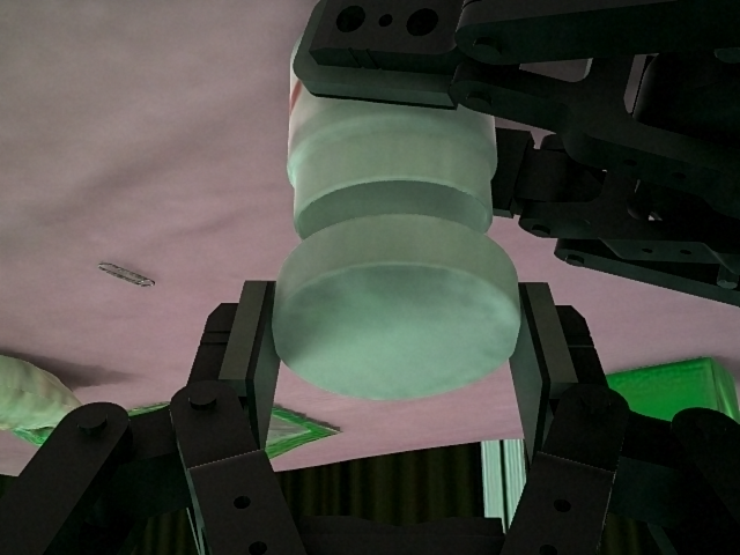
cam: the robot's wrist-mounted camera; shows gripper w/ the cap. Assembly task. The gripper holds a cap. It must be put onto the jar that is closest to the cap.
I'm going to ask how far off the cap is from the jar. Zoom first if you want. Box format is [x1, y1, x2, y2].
[220, 20, 620, 420]
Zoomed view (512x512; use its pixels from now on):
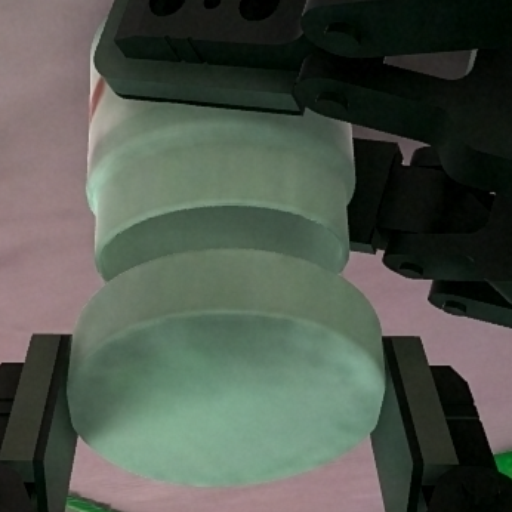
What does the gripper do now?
Tilt the cap's tail end 15 deg farther from the camera, pivoting on its leading end. Move the cap 2.3 mm closer to the camera. Then guide it straight on.
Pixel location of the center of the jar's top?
(223,264)
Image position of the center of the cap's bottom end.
(226,346)
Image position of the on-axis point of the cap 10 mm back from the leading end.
(227,393)
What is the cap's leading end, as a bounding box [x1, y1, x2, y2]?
[72, 244, 380, 427]
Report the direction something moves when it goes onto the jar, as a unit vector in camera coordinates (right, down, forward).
[-0.01, -0.93, 0.38]
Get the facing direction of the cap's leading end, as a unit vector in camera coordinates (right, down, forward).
[0.00, -0.80, 0.60]
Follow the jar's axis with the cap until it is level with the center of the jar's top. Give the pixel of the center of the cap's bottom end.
(224,270)
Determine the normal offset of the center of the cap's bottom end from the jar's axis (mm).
2.3
